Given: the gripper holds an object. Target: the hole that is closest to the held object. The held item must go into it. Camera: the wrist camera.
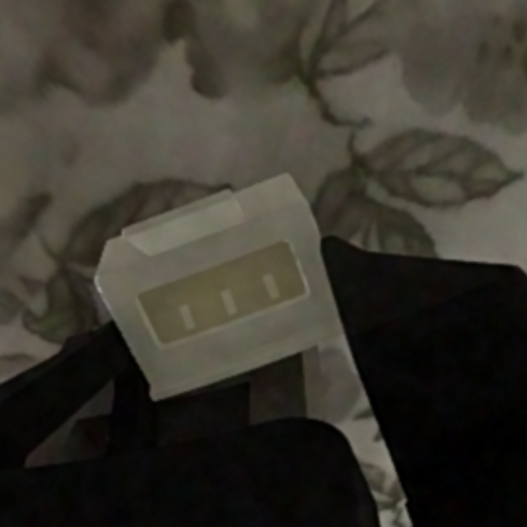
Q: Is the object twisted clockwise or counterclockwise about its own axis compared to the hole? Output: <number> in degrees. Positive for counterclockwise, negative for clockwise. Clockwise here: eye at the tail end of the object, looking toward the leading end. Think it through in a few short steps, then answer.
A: Across its leading end, its midline runs from (155, 374) to (341, 306)
Matched to the hole, that would run from (156, 366) to (344, 313)
So it's rolled about 8° counterclockwise
=> +8
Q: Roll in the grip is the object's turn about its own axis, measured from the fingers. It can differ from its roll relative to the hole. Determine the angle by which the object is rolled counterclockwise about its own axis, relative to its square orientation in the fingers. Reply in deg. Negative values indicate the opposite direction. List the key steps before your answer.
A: Across its leading end, its midline runs from (155, 374) to (341, 306)
Square in the fingers, that would run from (156, 366) to (343, 313)
So it's rolled about 8° counterclockwise
=> +8
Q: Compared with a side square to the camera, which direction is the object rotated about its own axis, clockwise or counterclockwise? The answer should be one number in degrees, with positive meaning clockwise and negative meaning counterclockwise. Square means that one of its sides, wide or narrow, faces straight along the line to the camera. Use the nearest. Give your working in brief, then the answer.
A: Across its leading end, its midline runs from (155, 374) to (341, 306)
Square to the camera, that would run from (155, 380) to (337, 301)
So it's rolled about 7° clockwise
=> +7
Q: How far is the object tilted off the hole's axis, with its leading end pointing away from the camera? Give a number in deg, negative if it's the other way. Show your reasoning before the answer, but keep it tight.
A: If it were straight, the object would be seen about 59° from end-on
It's seen about 59° from end-on
Its tail end leans 59 - 59 = 0°
=> 0
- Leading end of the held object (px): (247, 342)
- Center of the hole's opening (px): (148, 438)
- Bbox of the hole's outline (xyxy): [44, 380, 251, 491]
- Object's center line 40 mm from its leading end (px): (183, 197)
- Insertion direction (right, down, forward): [0.36, 0.91, 0.19]
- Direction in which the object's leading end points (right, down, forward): [0.35, 0.92, 0.19]
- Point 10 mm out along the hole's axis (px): (131, 410)
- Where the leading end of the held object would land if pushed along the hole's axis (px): (265, 380)
